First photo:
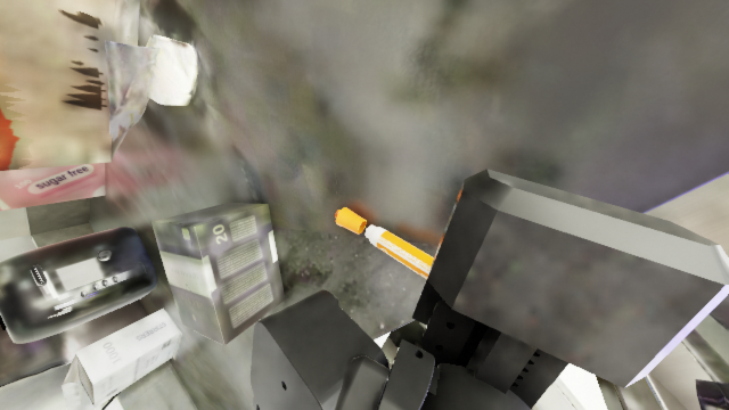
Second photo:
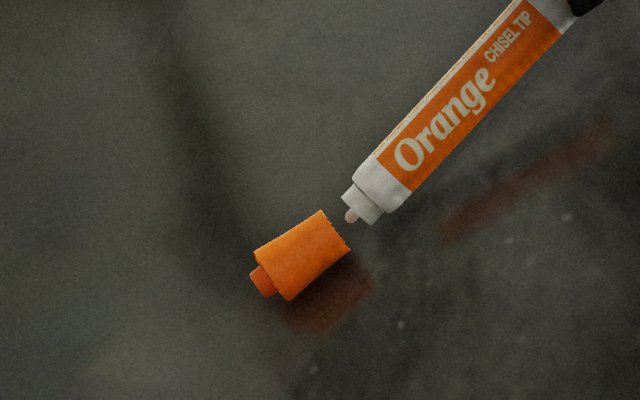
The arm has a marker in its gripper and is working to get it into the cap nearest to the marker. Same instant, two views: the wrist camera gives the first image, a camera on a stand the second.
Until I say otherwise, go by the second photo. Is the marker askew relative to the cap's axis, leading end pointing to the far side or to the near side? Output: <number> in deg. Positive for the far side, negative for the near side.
5
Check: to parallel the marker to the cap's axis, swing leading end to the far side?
No
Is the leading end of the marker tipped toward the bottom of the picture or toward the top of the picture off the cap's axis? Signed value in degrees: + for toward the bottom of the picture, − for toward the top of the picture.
11
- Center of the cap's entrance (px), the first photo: (362, 227)
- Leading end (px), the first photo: (366, 229)
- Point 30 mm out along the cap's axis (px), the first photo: (390, 242)
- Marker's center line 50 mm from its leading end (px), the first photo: (412, 257)
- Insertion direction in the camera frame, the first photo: [-0.83, -0.43, 0.36]
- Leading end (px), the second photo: (346, 221)
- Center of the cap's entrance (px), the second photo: (335, 230)
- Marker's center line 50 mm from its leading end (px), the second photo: (462, 98)
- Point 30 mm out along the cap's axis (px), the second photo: (417, 170)
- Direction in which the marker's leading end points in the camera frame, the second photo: [-0.68, 0.73, 0.09]
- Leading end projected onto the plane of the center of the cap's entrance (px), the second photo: (335, 229)
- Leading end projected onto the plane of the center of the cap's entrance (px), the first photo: (362, 226)
